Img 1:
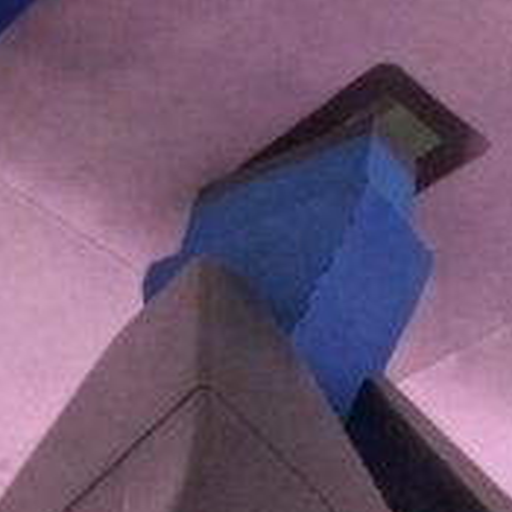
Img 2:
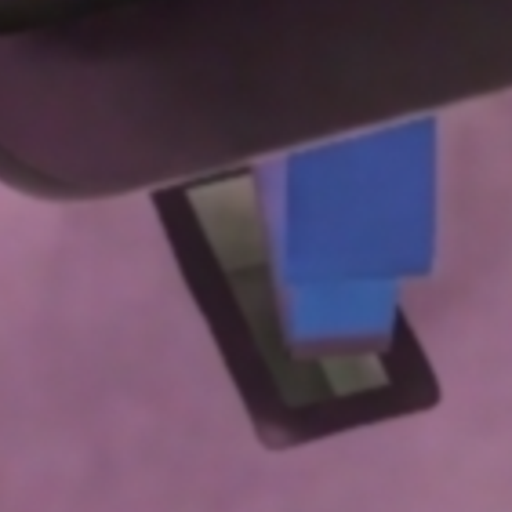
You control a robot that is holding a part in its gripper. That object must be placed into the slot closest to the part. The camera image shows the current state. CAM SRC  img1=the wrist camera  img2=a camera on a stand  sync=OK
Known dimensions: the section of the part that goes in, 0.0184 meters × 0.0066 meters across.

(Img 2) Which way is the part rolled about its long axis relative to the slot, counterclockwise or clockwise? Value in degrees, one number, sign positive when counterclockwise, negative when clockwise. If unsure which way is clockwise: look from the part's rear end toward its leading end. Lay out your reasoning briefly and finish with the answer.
Across its leading end, its midline runs from (265, 247) to (365, 240)
Matched to the slot, that would run from (268, 255) to (362, 231)
So it's rolled about 12° clockwise
Answer: -12

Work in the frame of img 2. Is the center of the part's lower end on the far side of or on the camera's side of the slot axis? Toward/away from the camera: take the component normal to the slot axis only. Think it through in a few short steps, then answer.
Img 2: leading end at (315, 243), slot at (286, 281)
Img 1: leading end at (305, 177), slot at (338, 173)
Let g be the gap along the axis, d the offset away from img 2's camera, and s the offset to the right in img 2
s ≈ 1.5 mm
In img 2 it looks 2.7 mm out along the axis: 0.62 g + 0.78 d = 2.7
In img 1 it looks -2.6 mm across the axis (right is positive): -0.9 d - 0.44 s = -2.6
Solving: g = 1.6 mm, d = 2.2 mm
Answer: far side

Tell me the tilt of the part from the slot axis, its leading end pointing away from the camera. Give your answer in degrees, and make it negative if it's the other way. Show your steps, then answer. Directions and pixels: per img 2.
If it were straight, the part would be seen about 39° from end-on
It's seen about 39° from end-on
Its rear end leans 39 - 39 = 0°
Answer: 0

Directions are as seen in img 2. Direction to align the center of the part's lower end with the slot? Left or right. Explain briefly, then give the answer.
Leading end at (315, 243), slot at (286, 281)
Gap along the axis ≈ 1.5 mm
Pushed straight in, it lands at (313, 257)
Its miss has a component of 22.8 px right
Scale that way ≈ 15.53 px/mm
Offset = 22.8 / 15.53 = 1.5 mm
Answer: left

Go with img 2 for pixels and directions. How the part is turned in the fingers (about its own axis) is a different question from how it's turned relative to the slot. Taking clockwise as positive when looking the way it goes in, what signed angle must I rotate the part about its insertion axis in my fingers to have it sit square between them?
-13°

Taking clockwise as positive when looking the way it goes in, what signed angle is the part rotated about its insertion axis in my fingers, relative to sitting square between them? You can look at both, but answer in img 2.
13°

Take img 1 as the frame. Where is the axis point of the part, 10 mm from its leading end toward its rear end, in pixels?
(287, 263)

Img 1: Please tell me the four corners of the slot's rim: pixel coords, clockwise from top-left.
(232, 200), (387, 91), (450, 145), (294, 245)

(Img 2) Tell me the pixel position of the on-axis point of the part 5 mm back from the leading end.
(322, 194)

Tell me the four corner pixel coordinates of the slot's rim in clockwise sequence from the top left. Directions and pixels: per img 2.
(179, 181), (286, 155), (396, 382), (286, 410)

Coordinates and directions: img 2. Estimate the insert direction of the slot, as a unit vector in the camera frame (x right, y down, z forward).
[-0.09, 0.61, 0.79]

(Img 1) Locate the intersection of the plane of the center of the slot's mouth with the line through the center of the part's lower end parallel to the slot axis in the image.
(308, 165)
